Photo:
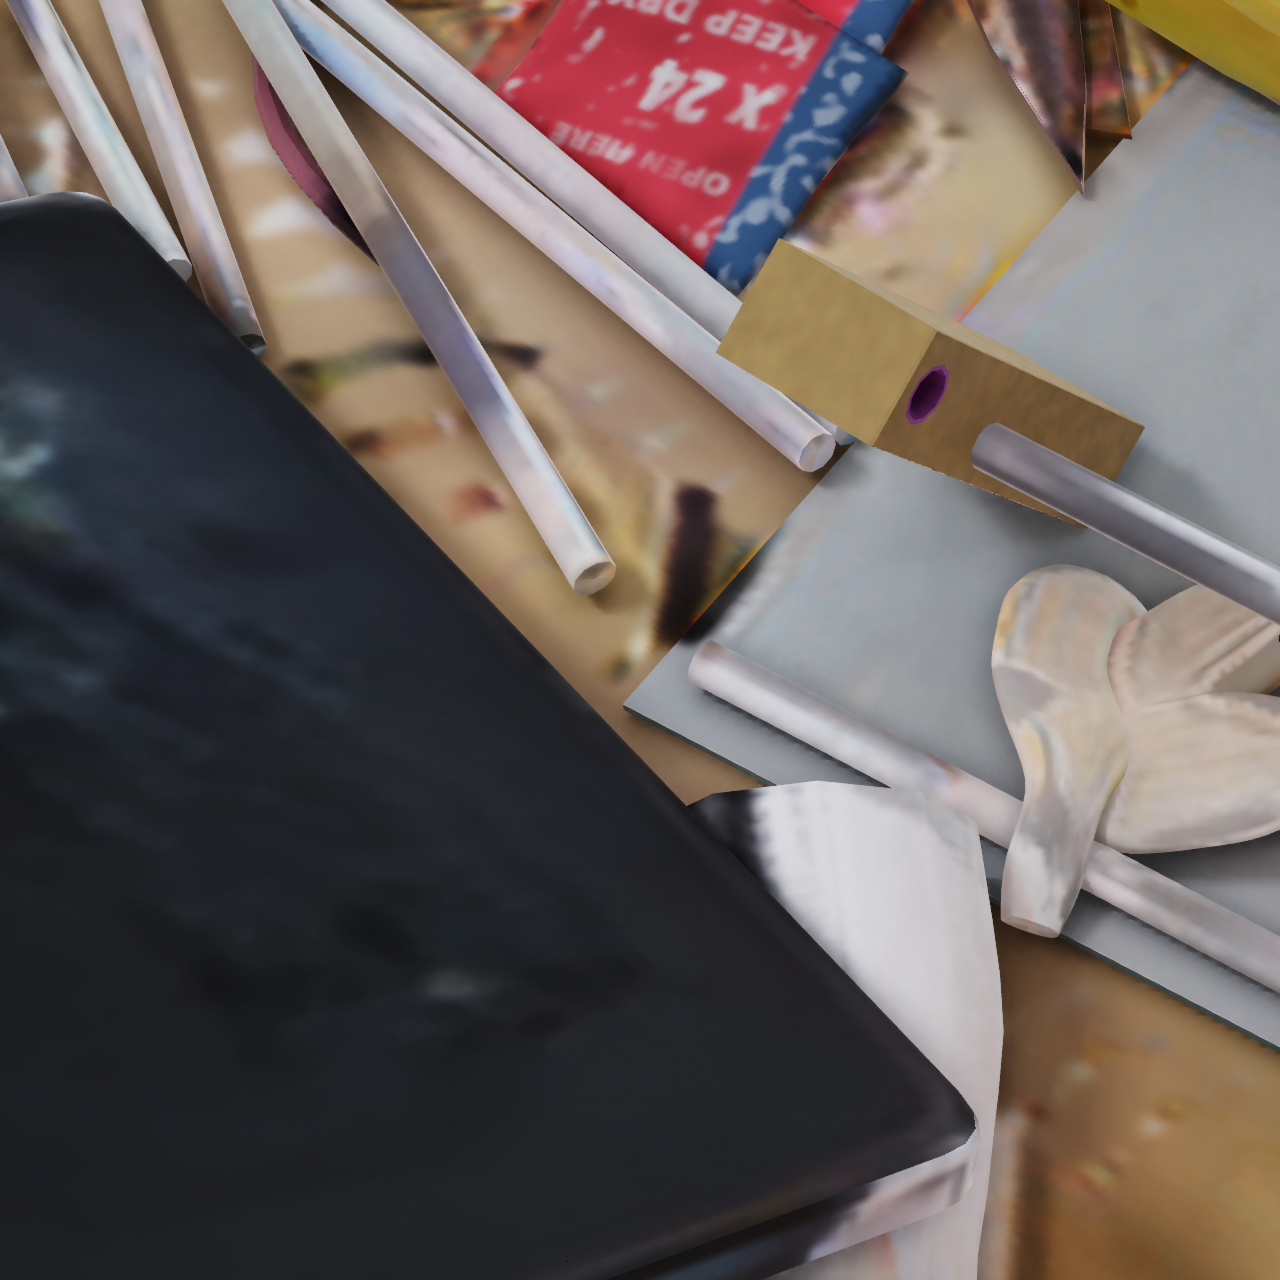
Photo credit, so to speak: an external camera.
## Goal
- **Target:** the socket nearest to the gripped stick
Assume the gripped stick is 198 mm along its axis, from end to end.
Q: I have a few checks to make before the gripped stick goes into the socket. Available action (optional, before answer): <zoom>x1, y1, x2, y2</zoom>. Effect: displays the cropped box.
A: <zoom>790, 220, 1160, 590</zoom>
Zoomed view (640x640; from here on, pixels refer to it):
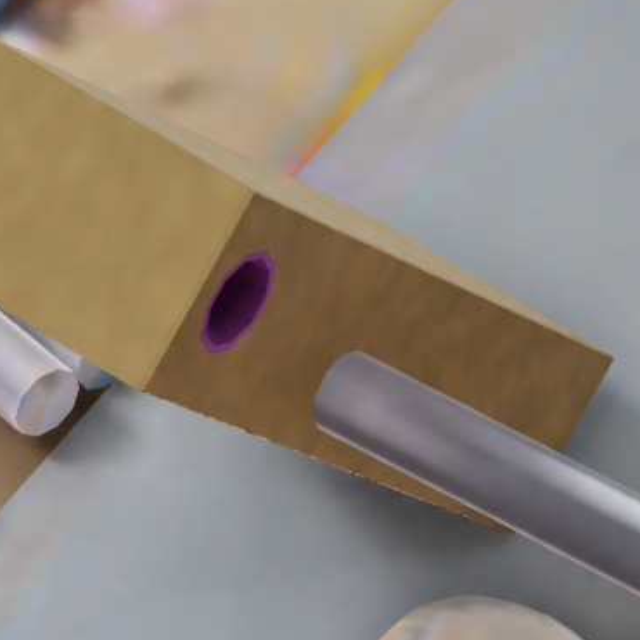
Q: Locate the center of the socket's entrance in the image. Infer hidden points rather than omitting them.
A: (238, 302)
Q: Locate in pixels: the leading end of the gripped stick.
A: (337, 389)
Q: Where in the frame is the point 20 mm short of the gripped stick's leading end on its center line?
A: (537, 491)
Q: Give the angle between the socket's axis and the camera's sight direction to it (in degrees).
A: 64°
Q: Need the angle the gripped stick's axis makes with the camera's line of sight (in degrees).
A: 63°
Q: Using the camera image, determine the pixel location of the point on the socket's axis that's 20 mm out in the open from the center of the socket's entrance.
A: (432, 417)
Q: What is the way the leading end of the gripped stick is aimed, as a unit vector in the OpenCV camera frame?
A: [-0.75, -0.43, 0.50]
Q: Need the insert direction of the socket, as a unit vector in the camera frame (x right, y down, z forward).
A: [-0.75, -0.49, 0.46]
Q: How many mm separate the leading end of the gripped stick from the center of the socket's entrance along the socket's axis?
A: 11.0 mm
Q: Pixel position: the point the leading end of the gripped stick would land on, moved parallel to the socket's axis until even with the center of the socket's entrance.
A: (231, 326)
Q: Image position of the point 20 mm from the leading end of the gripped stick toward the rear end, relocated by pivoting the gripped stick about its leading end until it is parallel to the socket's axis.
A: (534, 506)
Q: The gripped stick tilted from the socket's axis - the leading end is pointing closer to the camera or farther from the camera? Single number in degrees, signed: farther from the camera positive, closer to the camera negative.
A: 3
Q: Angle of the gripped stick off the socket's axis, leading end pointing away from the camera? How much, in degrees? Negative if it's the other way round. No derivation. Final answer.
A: 3
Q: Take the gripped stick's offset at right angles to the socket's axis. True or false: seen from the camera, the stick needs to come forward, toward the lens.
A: True
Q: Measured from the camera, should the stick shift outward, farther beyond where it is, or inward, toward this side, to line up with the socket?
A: Inward
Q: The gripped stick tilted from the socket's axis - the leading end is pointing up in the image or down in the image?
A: Down
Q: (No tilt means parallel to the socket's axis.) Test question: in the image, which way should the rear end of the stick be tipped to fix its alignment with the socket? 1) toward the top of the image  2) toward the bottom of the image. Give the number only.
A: 2
